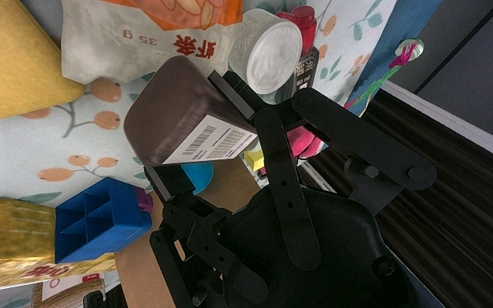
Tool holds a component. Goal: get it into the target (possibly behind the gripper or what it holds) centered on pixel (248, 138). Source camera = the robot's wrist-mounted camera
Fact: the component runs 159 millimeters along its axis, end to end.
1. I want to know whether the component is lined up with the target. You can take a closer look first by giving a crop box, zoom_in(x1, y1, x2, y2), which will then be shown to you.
zoom_in(140, 70, 290, 220)
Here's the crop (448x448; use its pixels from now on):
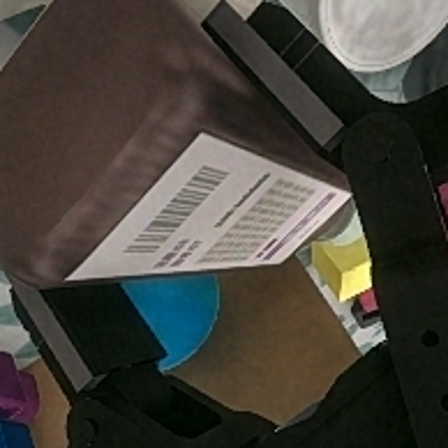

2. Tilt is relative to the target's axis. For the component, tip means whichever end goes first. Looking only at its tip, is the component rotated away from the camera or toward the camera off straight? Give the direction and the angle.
Away from the camera, 19°

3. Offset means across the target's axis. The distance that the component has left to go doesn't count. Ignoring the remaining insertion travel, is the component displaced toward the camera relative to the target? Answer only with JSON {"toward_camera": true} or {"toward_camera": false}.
{"toward_camera": true}

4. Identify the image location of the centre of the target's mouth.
x=324, y=204

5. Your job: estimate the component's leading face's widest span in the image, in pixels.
66

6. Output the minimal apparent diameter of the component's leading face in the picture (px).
62

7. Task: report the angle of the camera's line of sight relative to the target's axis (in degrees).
37

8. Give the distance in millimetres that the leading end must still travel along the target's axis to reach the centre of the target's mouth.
9 mm

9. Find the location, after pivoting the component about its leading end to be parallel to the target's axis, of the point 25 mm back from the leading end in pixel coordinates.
x=287, y=191

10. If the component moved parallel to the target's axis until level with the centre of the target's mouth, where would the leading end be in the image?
x=329, y=205
